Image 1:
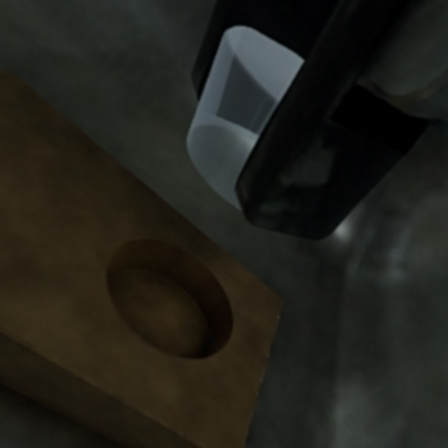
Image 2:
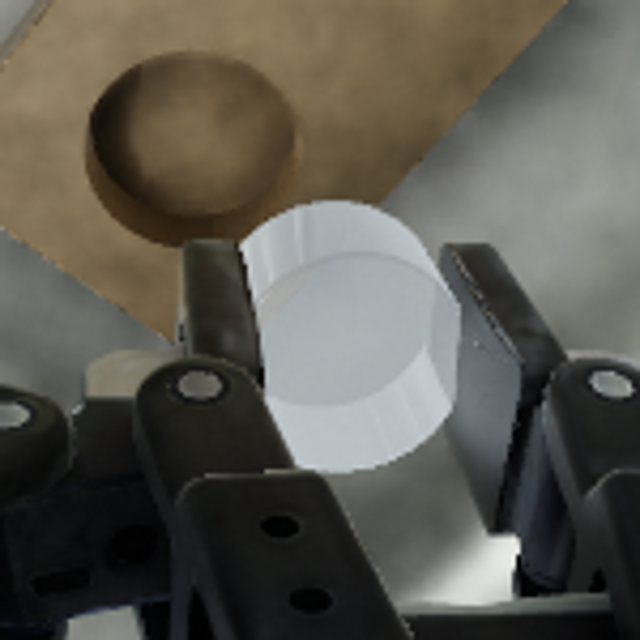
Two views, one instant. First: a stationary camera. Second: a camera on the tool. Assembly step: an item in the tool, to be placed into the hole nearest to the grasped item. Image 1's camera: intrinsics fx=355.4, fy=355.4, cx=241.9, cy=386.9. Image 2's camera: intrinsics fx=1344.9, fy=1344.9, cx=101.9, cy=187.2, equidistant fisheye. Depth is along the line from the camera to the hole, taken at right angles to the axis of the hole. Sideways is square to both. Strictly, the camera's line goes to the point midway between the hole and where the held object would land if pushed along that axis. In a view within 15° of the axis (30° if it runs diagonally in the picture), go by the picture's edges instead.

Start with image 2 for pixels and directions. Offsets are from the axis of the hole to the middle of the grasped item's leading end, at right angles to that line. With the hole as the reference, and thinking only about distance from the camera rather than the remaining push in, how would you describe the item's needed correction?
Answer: Closer to the camera
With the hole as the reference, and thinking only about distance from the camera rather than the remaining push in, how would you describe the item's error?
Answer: Further from the camera than the target
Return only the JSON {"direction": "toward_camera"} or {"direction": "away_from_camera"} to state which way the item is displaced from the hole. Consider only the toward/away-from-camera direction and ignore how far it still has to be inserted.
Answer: {"direction": "away_from_camera"}
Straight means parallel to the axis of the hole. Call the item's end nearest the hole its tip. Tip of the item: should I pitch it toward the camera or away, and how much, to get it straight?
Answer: Toward, 7°
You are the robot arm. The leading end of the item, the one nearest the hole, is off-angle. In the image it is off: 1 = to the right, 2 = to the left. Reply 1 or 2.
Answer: 2
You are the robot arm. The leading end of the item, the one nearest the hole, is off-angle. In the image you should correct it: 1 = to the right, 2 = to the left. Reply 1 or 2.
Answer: 1
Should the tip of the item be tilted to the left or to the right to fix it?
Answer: The tip should be tilted to the right.
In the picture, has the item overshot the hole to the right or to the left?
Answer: It has overshot to the right.
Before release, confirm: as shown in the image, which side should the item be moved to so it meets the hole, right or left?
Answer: Left
